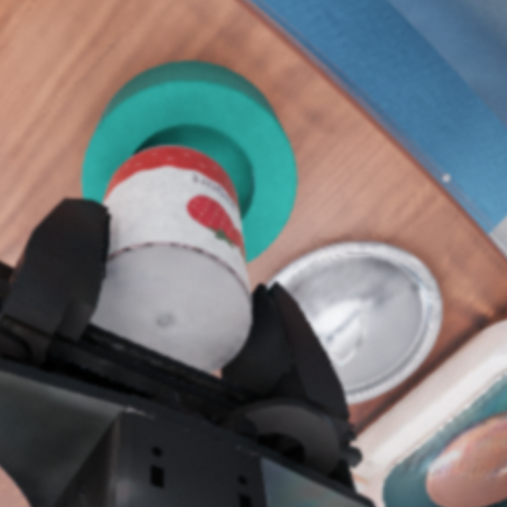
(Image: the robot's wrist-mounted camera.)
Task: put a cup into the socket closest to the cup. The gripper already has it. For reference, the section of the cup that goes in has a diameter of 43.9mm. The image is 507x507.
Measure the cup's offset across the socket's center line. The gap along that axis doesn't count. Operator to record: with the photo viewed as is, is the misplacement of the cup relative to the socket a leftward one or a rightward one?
Leftward
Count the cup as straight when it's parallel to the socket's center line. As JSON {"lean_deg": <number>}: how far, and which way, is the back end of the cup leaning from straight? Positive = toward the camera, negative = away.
{"lean_deg": -4}
